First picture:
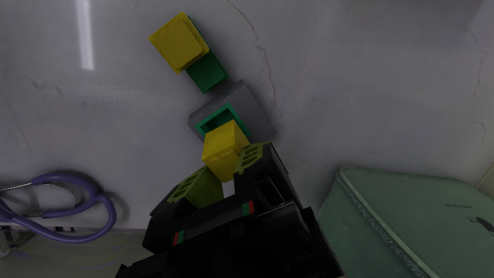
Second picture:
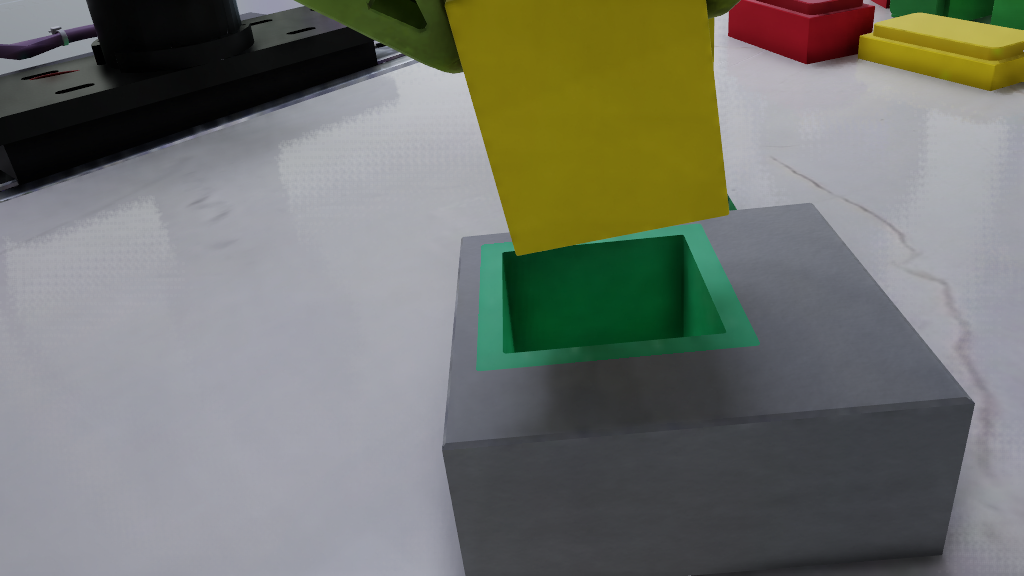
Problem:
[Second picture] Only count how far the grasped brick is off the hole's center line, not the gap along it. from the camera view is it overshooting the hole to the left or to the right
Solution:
to the right

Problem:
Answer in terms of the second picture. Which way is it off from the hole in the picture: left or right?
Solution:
Right

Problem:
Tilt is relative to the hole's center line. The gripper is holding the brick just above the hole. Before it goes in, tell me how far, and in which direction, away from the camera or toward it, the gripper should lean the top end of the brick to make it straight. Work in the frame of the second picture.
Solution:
5 degrees, away from the camera

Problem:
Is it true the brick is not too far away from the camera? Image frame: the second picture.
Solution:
Yes

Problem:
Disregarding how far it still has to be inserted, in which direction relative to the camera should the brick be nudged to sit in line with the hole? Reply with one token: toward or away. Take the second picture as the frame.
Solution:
away

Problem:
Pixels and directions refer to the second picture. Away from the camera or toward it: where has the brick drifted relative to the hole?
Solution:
Toward it

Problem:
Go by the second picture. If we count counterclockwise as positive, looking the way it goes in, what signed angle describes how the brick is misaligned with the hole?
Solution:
-3°

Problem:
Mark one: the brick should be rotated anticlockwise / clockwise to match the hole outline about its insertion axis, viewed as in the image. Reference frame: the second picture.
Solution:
anticlockwise

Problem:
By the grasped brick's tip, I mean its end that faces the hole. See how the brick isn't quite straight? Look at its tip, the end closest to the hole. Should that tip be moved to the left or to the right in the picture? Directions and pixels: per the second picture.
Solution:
Left

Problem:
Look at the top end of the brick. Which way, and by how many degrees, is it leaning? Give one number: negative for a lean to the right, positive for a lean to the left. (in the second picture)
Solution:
+8°
